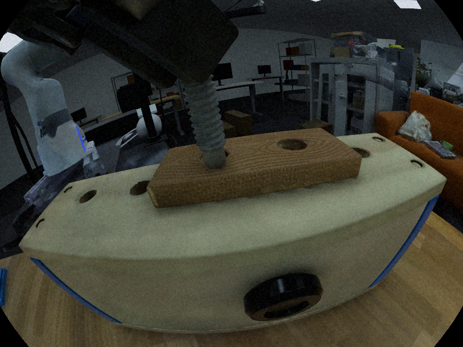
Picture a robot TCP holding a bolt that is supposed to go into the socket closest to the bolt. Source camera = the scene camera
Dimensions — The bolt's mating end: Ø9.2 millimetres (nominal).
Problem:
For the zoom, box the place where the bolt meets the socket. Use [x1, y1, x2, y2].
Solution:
[160, 90, 290, 220]
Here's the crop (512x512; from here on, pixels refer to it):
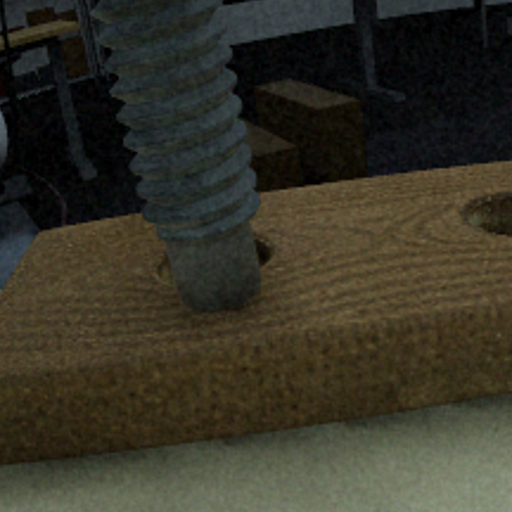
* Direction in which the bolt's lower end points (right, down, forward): [0.16, 0.83, 0.54]

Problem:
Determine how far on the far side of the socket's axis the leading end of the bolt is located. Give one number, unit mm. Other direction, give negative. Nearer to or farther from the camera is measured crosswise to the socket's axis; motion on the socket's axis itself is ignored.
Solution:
-9.8
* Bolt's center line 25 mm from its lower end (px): [165, 47]
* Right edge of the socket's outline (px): [270, 245]
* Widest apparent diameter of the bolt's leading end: 84 px
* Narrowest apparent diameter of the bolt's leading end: 40 px
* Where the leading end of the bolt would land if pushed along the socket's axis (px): [222, 295]
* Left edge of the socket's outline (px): [155, 268]
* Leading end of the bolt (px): [221, 291]

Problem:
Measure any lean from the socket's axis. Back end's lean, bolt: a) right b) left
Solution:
b

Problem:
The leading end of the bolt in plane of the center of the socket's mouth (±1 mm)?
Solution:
Yes

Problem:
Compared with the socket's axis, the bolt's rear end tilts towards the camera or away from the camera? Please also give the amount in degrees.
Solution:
Towards, 2°

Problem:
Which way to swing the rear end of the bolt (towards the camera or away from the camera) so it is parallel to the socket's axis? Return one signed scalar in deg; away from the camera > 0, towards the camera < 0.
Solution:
2
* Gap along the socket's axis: 0.4 mm
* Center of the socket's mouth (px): [212, 257]
